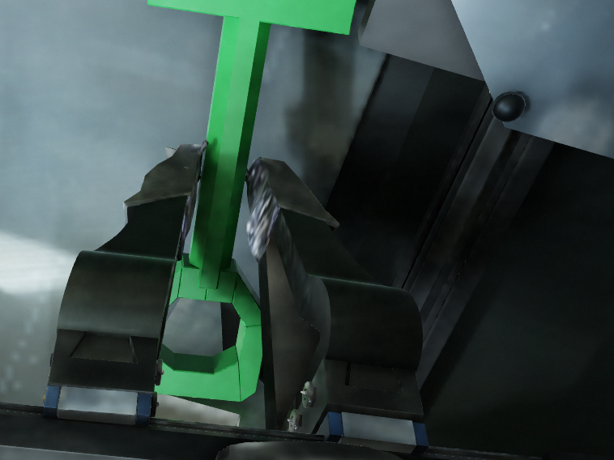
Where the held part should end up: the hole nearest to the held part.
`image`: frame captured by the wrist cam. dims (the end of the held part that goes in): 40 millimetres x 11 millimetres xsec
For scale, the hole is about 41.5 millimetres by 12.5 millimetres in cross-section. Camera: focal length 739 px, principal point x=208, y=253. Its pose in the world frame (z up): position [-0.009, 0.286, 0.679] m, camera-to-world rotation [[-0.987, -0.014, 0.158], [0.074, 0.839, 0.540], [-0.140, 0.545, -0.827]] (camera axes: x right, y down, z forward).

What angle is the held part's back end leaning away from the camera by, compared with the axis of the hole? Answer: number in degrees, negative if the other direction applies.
+13
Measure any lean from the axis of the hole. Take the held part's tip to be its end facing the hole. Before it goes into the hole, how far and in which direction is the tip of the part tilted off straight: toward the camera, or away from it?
13° toward the camera
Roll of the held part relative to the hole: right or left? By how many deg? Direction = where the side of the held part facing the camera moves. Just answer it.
9 deg right
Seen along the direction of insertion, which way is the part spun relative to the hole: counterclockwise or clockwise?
It's spun counterclockwise.
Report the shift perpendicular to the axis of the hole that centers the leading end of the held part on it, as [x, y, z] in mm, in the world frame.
[2.8, -0.9, 7.3]
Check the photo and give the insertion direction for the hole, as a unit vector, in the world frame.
[0.30, 0.95, 0.00]
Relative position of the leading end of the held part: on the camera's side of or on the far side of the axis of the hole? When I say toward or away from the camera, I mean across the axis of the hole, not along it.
Far side
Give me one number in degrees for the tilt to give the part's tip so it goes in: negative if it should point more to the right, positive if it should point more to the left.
+7°
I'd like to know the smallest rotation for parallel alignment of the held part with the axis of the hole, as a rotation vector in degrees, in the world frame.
[-13, 4, -6]
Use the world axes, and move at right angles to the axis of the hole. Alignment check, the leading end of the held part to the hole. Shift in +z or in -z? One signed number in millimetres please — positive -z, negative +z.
-7.3
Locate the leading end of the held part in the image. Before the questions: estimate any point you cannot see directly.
x=189, y=387
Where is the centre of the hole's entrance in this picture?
x=173, y=411
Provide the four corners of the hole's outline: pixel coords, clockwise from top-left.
x=113, y=380, x=240, y=414, x=236, y=444, x=103, y=408
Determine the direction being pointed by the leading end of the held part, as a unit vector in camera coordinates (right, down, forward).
[-0.14, 0.92, 0.36]
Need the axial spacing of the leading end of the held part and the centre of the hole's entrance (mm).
4.5
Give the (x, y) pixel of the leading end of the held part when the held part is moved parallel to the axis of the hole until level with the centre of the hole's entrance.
x=186, y=397
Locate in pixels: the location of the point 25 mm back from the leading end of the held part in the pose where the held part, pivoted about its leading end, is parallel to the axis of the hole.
x=207, y=329
